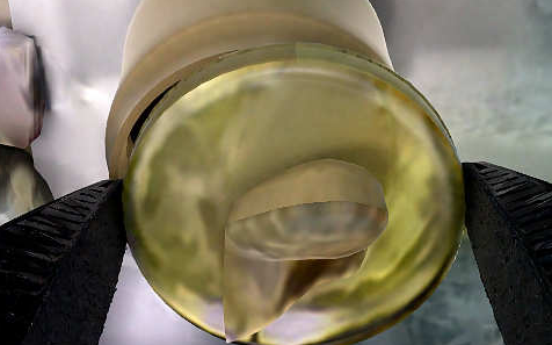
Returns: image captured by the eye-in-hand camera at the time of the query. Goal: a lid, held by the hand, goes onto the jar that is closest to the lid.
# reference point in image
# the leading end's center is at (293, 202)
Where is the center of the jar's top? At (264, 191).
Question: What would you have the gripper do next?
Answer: Tilt the lid's back end 3° right and 4° away from the camera, pivoting on its leading end. Shift the lid 7.4 mm left and 1.1 mm towards the camera. Then guide it straight on.

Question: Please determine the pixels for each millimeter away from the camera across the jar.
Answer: 3.2

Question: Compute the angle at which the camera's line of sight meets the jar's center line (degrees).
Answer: 34°

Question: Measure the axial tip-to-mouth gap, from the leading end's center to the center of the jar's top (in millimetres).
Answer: 4.5 mm

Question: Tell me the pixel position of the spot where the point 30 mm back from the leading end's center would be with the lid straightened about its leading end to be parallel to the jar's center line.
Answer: (301, 280)

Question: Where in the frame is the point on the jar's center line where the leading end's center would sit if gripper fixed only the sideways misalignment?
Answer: (264, 200)

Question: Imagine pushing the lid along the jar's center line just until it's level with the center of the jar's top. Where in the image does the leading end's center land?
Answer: (292, 192)
